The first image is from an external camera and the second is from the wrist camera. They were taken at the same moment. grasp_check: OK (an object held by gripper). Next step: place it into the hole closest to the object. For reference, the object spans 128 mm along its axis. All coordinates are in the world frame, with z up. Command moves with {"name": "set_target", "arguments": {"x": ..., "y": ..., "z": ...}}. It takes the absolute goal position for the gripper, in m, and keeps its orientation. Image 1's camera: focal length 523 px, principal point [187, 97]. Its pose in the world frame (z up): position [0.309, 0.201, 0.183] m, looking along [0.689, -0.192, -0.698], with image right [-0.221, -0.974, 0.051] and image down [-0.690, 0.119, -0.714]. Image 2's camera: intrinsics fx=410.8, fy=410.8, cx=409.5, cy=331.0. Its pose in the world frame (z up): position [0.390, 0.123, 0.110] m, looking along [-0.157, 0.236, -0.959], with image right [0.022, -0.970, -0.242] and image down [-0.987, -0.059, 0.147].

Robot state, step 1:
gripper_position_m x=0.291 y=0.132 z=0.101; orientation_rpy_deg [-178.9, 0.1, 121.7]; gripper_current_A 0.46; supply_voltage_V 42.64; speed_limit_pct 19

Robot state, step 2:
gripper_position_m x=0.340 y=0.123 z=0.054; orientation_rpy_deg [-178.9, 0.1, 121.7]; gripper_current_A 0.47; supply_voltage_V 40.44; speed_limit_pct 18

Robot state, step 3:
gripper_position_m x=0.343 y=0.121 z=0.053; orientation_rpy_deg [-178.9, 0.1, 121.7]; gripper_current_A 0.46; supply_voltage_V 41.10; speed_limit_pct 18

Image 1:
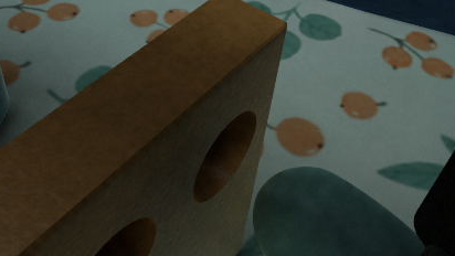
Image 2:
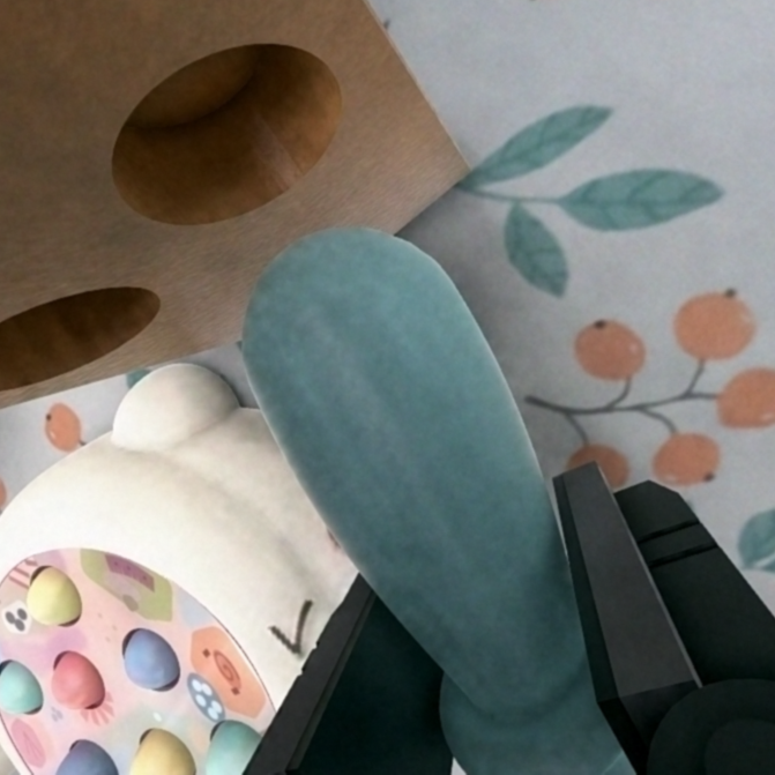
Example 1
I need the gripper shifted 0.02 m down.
{"name": "set_target", "arguments": {"x": 0.343, "y": 0.121, "z": 0.033}}
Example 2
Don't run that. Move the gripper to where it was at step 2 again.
{"name": "set_target", "arguments": {"x": 0.340, "y": 0.123, "z": 0.054}}
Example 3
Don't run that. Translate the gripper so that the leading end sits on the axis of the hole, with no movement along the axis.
{"name": "set_target", "arguments": {"x": 0.343, "y": 0.120, "z": 0.055}}
